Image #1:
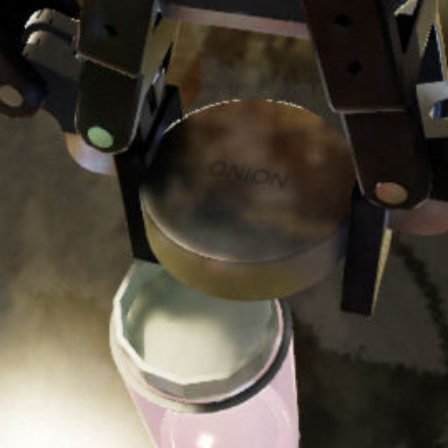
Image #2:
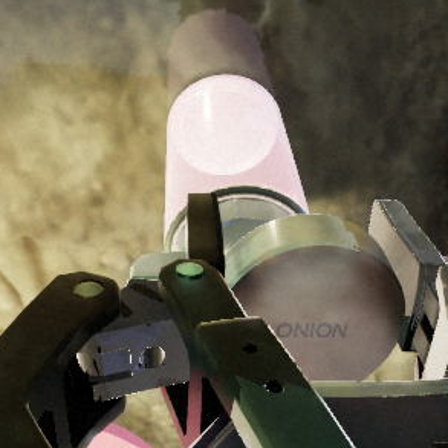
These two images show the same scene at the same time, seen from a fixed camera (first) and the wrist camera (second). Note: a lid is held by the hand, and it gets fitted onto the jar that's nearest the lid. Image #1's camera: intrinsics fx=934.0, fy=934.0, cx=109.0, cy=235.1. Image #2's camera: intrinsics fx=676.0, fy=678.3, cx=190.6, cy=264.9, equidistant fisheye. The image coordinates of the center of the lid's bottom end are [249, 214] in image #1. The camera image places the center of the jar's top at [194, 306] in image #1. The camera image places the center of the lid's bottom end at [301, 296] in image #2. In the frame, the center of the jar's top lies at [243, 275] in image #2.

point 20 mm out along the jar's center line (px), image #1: [183, 264]
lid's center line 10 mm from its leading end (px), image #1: [247, 183]
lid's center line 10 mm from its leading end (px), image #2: [309, 321]
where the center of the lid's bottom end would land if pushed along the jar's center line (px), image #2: [288, 236]
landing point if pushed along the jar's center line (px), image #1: [255, 268]

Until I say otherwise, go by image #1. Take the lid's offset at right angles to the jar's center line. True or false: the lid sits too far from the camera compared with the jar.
True

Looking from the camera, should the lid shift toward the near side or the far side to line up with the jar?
Near side

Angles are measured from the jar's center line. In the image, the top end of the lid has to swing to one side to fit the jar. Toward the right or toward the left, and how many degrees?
Toward the left, 3°

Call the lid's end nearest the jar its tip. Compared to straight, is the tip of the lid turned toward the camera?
Yes

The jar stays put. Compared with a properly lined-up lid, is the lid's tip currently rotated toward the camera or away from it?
The tip is rotated 6° toward the camera.

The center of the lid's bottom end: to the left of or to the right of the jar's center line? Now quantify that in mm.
right, 15.3 mm

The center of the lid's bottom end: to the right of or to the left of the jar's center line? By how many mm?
right, 15.3 mm
